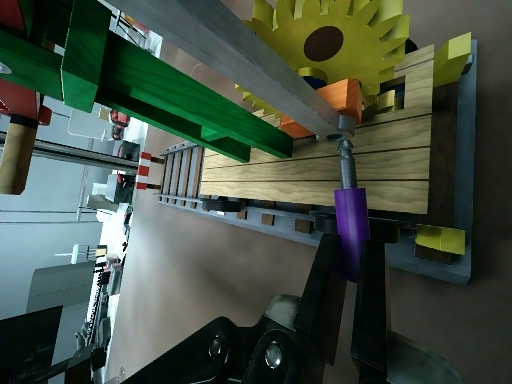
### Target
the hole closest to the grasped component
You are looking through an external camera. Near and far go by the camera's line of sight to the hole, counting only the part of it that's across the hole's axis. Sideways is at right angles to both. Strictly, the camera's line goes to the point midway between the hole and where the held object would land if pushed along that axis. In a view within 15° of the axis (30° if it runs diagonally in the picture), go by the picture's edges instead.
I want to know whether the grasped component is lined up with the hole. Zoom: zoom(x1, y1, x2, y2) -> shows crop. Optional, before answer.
zoom(280, 110, 390, 220)
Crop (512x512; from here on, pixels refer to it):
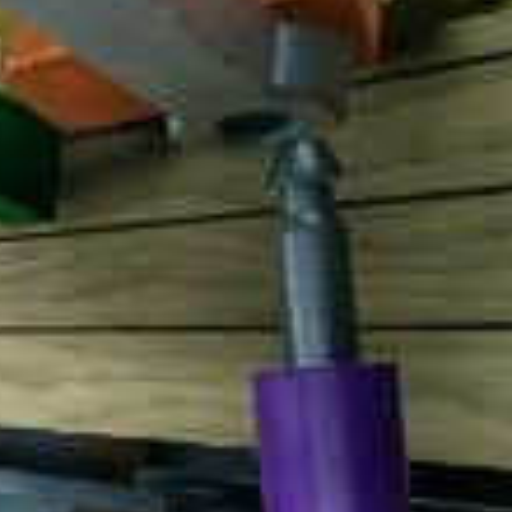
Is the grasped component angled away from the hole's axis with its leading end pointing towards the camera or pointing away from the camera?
Towards
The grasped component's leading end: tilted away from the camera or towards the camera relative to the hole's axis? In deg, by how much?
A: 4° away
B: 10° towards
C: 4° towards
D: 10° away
B
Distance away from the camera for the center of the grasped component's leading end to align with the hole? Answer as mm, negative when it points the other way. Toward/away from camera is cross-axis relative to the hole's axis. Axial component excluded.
0.9
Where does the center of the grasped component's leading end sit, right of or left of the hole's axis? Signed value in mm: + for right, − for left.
4.0
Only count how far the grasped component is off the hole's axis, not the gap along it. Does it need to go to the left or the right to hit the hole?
left
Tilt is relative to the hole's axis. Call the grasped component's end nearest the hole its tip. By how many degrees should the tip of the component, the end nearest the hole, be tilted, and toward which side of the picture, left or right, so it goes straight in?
9° to the right
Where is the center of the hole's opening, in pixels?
x=253, y=130
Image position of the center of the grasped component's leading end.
x=301, y=146
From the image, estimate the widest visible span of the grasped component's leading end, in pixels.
68
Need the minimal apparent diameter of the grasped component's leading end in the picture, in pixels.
11
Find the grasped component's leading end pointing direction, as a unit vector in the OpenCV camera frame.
[-0.11, -0.99, -0.03]
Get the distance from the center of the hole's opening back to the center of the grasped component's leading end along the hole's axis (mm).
2.1
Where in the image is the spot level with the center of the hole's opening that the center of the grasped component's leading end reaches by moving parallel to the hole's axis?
x=302, y=122
